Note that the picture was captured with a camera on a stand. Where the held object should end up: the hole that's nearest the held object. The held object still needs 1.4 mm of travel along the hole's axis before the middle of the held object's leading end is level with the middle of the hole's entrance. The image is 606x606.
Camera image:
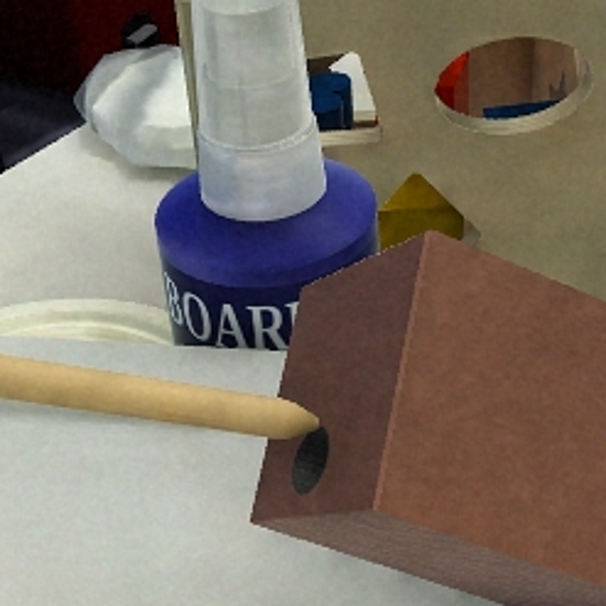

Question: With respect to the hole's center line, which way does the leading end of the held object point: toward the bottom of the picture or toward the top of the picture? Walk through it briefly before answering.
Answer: Leading end at [315, 423]
30 mm back along its center line: [112, 392]
If it were straight, that would be at [121, 355]
The difference has a component of 38.3 px toward the bottom of the picture
At about 7.55 px/mm, that's 38.3 / 7.55 = 5.1 mm
Its tail end leans asin(5.1 / 30) = 10° that way, so its leading end points toward the top of the picture
=> Up

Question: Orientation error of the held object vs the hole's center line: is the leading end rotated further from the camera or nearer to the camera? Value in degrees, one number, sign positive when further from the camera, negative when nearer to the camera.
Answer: 1

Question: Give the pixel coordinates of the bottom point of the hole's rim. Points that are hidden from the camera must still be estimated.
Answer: [300, 491]

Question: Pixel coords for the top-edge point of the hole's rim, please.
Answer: [320, 429]

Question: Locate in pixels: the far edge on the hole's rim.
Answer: [297, 455]

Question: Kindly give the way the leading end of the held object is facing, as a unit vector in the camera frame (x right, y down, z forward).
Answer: [0.94, 0.17, 0.30]

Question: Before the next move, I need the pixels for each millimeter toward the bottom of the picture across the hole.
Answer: 7.2

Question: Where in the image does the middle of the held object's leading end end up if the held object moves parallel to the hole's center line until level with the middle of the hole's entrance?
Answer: [324, 426]

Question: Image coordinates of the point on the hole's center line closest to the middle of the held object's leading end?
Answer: [302, 457]
